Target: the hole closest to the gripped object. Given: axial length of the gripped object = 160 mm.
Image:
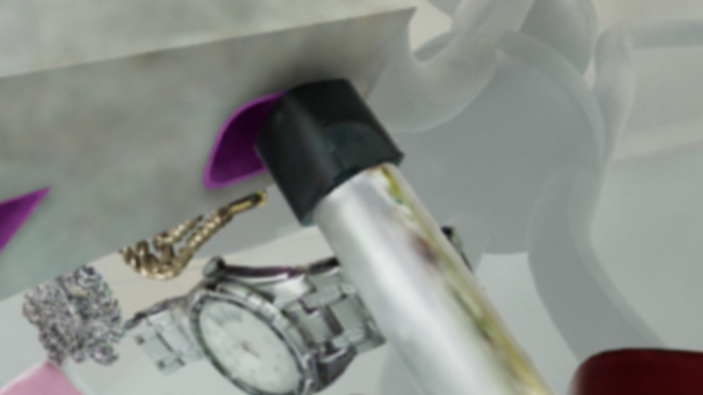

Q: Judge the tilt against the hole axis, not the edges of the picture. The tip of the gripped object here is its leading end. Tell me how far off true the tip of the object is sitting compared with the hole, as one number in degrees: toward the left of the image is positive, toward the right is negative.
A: -6.9°
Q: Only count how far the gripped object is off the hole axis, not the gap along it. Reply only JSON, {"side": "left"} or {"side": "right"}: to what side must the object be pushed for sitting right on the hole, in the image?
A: {"side": "left"}
